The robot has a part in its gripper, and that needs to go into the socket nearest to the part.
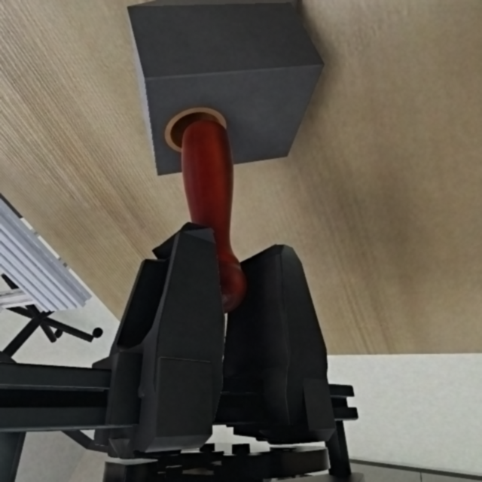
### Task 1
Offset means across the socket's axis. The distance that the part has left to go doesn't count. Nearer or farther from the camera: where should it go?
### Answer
farther

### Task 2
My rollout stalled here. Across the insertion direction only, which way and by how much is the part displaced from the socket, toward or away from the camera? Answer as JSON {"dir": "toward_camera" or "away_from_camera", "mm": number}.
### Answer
{"dir": "toward_camera", "mm": 4}

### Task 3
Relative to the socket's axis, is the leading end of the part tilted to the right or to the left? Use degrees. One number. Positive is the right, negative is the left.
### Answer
10

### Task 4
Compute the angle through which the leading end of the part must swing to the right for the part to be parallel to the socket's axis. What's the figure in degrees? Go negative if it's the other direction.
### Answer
-10

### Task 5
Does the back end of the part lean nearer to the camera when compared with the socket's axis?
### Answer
yes

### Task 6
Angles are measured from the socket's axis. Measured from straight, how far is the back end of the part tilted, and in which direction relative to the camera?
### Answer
9°, toward the camera

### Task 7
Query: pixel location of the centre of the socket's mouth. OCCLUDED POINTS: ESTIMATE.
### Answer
[196, 132]

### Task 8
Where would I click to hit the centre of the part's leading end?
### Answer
[205, 137]

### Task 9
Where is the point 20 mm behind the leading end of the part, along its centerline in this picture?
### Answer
[208, 175]

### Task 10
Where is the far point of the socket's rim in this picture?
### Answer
[201, 148]

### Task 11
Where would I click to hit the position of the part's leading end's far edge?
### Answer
[210, 154]

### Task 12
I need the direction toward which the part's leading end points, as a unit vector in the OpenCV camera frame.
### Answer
[-0.10, -0.85, 0.52]

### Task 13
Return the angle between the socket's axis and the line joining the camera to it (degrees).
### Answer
48

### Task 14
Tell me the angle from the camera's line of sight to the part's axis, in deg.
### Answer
42

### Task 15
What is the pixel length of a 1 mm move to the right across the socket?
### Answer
2.4

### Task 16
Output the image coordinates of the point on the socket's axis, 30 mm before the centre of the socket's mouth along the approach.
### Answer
[214, 192]

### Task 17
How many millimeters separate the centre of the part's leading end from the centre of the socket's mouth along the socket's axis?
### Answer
7 mm

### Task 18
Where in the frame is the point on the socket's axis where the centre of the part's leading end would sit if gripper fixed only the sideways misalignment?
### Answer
[200, 145]

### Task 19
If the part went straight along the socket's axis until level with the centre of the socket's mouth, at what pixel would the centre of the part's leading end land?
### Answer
[201, 124]
